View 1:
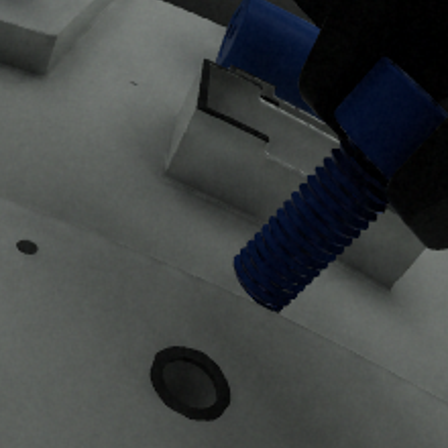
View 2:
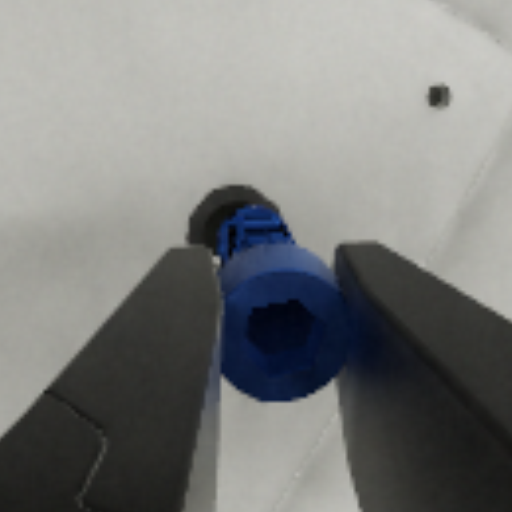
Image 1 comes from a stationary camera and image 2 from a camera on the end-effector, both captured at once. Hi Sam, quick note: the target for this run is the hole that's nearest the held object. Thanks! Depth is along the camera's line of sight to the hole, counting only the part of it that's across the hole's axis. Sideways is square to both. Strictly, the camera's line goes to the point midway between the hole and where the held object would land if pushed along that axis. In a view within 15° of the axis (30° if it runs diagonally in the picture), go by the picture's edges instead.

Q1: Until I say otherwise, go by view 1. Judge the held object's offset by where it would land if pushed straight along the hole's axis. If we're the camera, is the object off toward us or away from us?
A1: toward us

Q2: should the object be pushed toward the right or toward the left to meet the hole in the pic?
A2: toward the right

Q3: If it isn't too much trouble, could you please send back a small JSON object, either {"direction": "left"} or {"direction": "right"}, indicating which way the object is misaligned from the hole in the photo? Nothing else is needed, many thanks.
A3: {"direction": "left"}

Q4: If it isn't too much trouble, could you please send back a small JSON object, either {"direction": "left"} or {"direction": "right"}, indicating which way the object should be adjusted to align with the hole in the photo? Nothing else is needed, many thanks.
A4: {"direction": "right"}

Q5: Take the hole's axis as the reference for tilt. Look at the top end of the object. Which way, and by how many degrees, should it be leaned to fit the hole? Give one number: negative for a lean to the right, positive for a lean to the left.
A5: +8.1°
